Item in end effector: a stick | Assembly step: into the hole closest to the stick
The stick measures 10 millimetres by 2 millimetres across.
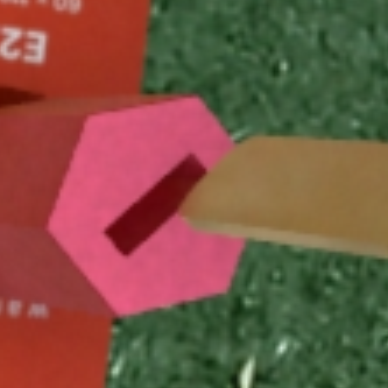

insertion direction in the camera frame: [-0.58, 0.07, 0.81]
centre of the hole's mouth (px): (159, 204)
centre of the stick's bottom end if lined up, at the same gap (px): (229, 209)
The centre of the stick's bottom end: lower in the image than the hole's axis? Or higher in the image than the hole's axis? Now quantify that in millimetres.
higher, 2.4 mm
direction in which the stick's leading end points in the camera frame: [-0.57, 0.05, 0.82]
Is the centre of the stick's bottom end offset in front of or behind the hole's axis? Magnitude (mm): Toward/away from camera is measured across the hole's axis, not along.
in front, 1.8 mm
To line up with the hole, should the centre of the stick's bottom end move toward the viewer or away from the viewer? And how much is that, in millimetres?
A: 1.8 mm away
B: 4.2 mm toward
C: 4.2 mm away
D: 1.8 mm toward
A
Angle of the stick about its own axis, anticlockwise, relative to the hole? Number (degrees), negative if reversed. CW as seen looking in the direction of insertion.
5.6
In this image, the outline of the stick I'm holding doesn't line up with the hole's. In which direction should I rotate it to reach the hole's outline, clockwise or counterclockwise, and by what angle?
Clockwise, 5.6°.
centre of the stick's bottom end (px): (212, 182)
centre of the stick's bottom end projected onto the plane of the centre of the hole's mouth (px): (143, 179)
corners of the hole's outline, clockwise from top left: (102, 231), (192, 151), (213, 179), (125, 258)
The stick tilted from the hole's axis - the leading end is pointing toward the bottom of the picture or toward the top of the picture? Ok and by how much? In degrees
up, 1.1 degrees
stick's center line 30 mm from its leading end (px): (356, 196)
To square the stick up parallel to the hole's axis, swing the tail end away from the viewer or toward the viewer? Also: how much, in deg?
away, 0.9 degrees
